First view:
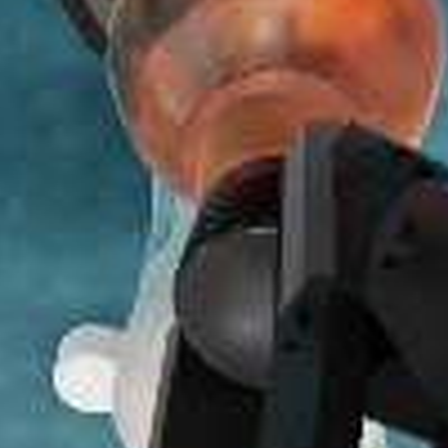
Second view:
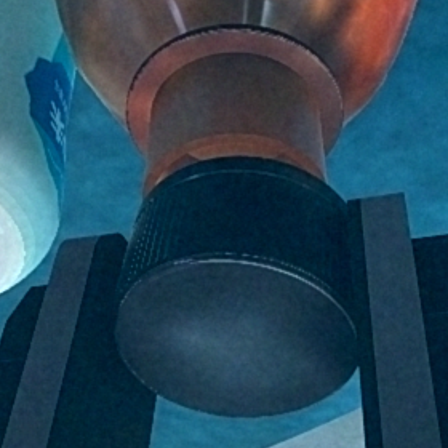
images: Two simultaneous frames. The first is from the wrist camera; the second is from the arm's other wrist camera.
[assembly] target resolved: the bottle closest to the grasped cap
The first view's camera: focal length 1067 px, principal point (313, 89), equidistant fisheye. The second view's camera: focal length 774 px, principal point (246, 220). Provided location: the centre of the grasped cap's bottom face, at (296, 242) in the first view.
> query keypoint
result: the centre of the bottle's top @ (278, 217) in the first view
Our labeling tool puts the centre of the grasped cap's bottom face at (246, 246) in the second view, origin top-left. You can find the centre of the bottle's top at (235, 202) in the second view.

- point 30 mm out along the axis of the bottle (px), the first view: (280, 352)
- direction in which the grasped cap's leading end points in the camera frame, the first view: [0.11, -0.45, 0.89]
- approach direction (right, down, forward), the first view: [-0.04, -0.47, 0.88]
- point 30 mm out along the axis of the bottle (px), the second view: (235, 405)
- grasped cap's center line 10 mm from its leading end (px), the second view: (240, 302)
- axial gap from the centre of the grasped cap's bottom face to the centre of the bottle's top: 5.8 mm
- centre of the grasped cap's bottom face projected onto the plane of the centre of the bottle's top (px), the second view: (245, 213)
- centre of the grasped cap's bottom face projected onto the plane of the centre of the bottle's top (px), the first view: (295, 219)
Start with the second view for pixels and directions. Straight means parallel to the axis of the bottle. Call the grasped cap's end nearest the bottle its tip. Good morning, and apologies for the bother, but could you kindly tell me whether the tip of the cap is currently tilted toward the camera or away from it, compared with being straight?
Away
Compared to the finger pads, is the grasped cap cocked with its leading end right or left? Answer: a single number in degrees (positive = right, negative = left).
0
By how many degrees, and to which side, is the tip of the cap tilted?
5° to the right
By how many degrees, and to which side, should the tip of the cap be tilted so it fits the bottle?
5° to the left
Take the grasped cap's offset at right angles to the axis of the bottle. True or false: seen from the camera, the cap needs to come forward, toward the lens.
True
